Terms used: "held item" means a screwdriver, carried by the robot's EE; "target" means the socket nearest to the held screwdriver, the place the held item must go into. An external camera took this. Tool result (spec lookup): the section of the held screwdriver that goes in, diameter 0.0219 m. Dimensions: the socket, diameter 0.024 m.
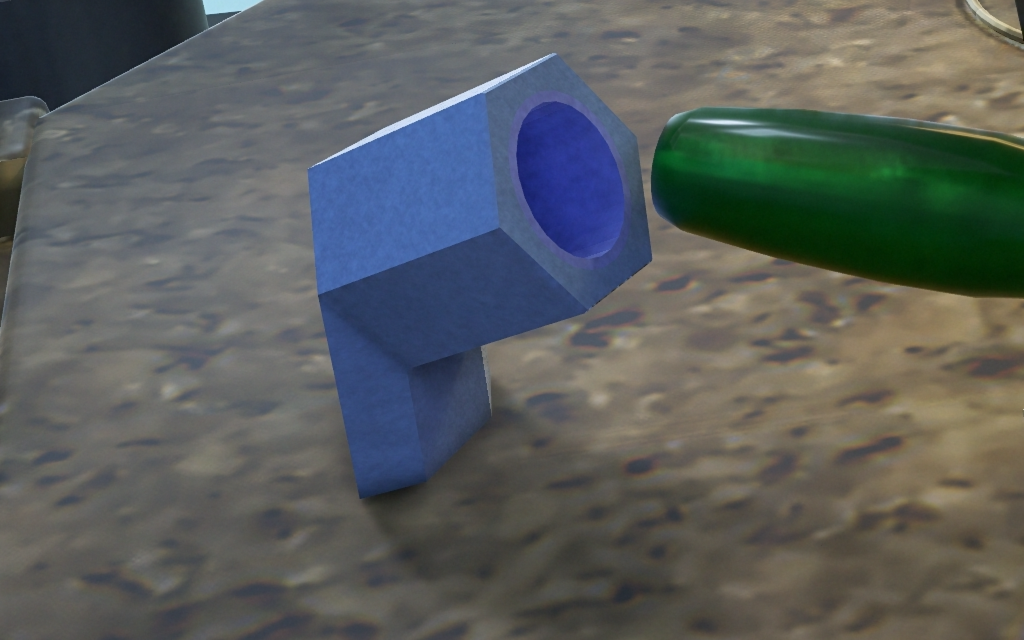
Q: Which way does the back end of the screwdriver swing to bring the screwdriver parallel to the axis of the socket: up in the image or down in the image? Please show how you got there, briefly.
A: Leading end at (663, 165)
50 mm back along its center line: (993, 215)
If it were straight, that would be at (958, 55)
The difference has a component of 164.5 px down in the image
At about 7.37 px/mm, that's 164.5 / 7.37 = 22.3 mm
Its back end leans asin(22.3 / 50) = 26° that way, so its leading end points up in the image
Answer: Up
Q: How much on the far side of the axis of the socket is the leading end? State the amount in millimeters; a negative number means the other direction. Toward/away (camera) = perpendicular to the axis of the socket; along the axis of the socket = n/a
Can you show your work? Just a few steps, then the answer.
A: Leading end at (663, 165), socket at (572, 179)
Gap along the axis ≈ 7.1 mm
Pushed straight in, it lands at (626, 178)
Its miss has a component of 51.7 px away from the camera
Scale that way ≈ 3.89 px/mm
Offset = 51.7 / 3.89 = 13.3 mm
Answer: 13.3
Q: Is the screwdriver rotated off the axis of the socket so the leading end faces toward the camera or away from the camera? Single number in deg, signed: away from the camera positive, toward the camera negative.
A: -7
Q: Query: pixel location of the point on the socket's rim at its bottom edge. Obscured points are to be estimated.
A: (600, 256)
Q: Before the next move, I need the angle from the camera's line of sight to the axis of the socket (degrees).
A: 53°
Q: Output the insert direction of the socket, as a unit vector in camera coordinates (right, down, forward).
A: [-0.73, 0.24, 0.64]
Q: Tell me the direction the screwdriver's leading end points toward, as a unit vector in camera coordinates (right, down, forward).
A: [-0.87, -0.18, 0.46]
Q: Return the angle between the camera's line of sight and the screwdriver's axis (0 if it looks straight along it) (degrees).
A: 67°
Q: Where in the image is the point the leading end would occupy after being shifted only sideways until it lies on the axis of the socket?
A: (609, 165)
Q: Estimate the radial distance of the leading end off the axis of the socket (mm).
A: 13.6 mm
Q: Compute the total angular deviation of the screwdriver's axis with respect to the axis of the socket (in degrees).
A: 27°
